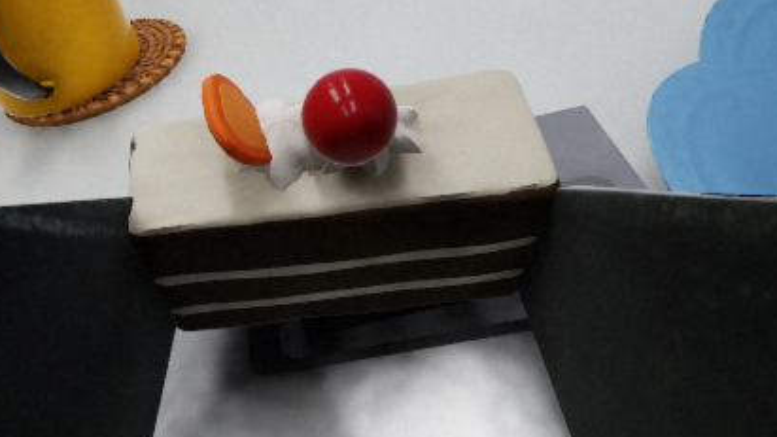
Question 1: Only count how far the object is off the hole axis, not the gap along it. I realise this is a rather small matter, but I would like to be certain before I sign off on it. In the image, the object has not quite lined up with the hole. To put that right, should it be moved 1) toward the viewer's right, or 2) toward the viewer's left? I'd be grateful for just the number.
1
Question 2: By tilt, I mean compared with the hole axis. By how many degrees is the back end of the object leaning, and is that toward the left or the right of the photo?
8.6°, toward the right.
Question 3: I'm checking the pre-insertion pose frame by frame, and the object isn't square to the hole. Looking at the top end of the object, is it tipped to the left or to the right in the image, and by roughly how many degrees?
To the right, about 8.6°
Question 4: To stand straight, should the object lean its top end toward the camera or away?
away
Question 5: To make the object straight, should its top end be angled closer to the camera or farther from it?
It should be angled farther from the camera.
